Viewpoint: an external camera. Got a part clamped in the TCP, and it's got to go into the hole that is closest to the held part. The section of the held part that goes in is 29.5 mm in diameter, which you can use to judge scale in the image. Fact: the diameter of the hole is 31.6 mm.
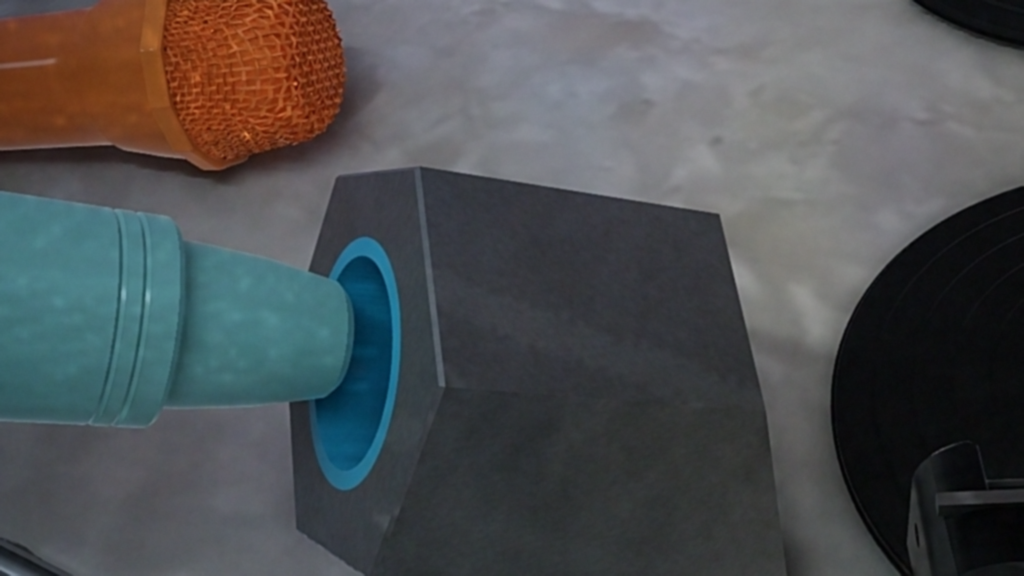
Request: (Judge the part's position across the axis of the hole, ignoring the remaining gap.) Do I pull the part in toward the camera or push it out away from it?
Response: Pull it in toward the camera, 2.2 mm.
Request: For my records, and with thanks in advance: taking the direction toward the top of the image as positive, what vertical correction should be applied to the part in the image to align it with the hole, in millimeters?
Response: -3.1 mm
